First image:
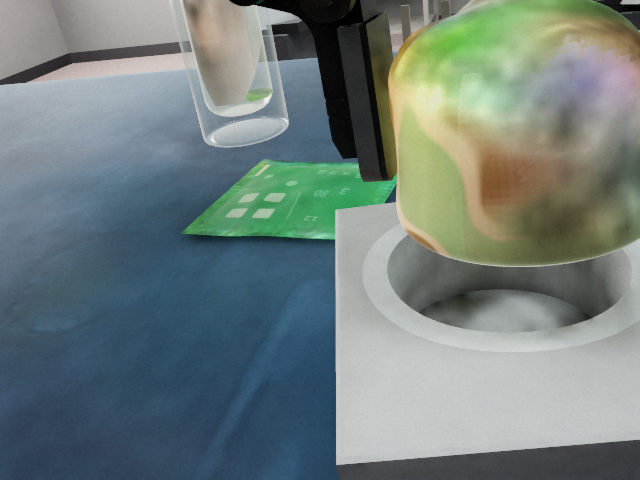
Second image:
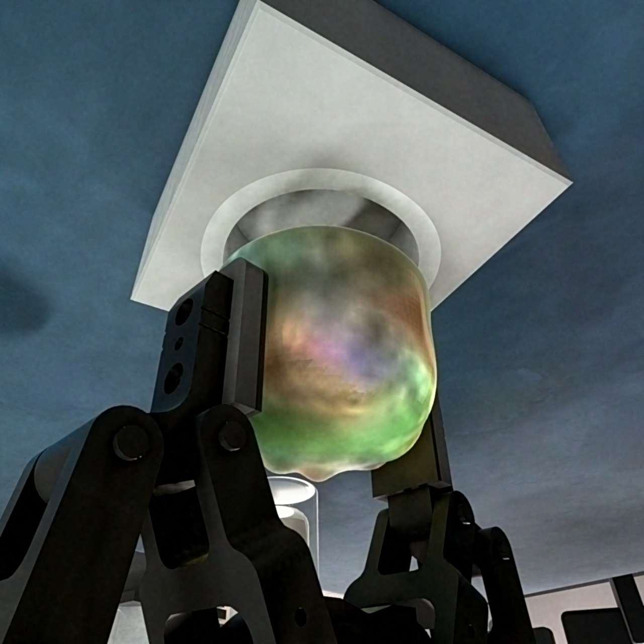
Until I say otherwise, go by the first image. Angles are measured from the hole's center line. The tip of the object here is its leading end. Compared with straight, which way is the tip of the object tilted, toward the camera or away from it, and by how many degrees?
Toward the camera, 3°
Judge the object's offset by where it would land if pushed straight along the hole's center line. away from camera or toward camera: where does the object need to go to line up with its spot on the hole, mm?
away from camera, 3.9 mm
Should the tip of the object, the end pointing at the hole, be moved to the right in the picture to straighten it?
No
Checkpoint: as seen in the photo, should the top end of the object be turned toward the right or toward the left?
right
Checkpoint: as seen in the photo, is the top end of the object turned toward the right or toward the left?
left
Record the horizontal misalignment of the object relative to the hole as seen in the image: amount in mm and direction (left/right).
5.1 mm right
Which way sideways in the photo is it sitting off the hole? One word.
right
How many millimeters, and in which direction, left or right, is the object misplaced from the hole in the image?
5.1 mm, right
